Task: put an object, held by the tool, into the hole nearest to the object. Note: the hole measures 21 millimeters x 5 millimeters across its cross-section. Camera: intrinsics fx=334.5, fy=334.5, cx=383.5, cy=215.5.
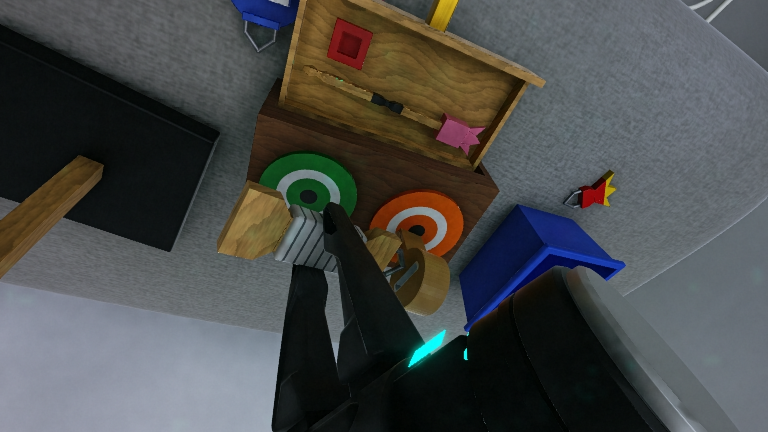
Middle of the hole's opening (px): (405, 276)
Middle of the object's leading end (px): (404, 266)
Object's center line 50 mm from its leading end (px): (330, 244)
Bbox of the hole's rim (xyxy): [395, 263, 416, 290]
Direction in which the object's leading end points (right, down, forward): [0.74, 0.30, 0.60]
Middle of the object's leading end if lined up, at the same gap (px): (402, 275)
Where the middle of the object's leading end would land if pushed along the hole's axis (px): (408, 267)
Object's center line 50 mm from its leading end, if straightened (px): (323, 236)
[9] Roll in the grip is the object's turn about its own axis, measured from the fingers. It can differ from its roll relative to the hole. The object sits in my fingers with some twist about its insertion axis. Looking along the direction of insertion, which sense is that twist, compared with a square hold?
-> Counterclockwise
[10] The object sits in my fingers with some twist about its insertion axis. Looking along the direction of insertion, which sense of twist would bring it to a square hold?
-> Clockwise
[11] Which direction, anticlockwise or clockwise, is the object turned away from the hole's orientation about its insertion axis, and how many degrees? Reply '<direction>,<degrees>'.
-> anticlockwise,16.0
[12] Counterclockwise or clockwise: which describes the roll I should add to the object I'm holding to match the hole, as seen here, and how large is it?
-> Clockwise, 16.0°.
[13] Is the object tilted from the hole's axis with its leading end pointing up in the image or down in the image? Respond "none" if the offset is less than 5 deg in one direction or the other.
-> none
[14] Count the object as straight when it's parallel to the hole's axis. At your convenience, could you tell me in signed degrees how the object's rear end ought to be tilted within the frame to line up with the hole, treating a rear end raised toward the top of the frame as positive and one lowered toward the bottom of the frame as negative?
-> +3.1°
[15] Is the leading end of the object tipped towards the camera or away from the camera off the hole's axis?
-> Away
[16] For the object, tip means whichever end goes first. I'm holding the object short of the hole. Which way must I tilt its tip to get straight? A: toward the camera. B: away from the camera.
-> A
